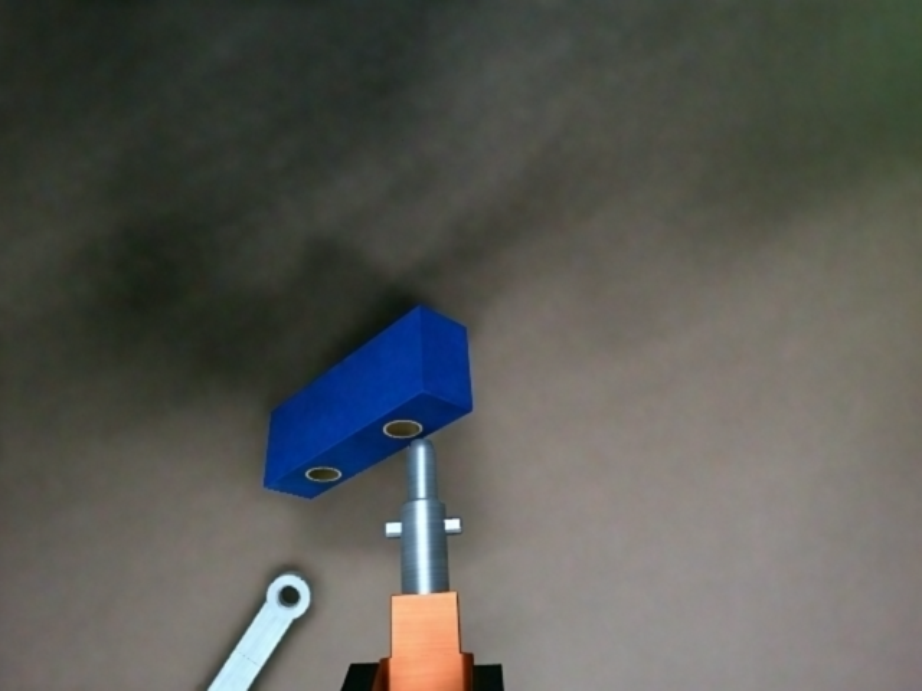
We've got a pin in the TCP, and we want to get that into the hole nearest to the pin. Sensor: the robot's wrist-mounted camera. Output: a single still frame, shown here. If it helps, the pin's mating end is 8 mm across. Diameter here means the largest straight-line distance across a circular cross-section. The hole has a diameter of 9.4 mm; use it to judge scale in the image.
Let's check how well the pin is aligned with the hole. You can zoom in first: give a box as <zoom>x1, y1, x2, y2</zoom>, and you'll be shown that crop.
<zoom>340, 390, 490, 540</zoom>
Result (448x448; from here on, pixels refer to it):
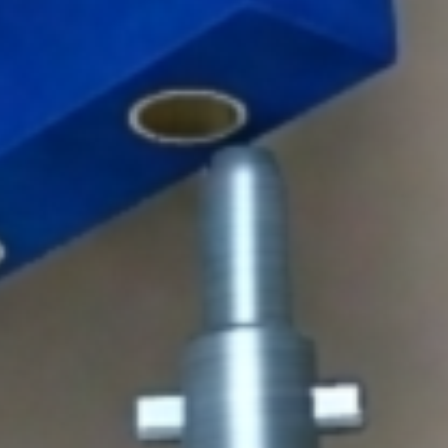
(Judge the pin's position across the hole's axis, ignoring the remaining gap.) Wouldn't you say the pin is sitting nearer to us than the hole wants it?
No
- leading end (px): [242, 153]
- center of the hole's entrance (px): [187, 117]
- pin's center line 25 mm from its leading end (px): [250, 425]
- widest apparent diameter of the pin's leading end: 70 px
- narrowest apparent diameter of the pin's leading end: 26 px
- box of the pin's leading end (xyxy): [207, 140, 277, 166]
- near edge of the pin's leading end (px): [242, 140]
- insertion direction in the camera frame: [-0.06, -0.83, 0.55]
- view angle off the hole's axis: 63 deg
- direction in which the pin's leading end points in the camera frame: [-0.06, -0.87, 0.49]
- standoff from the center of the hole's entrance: 3.1 mm
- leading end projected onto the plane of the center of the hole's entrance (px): [241, 123]
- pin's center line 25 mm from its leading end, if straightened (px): [251, 418]
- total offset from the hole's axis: 5.3 mm
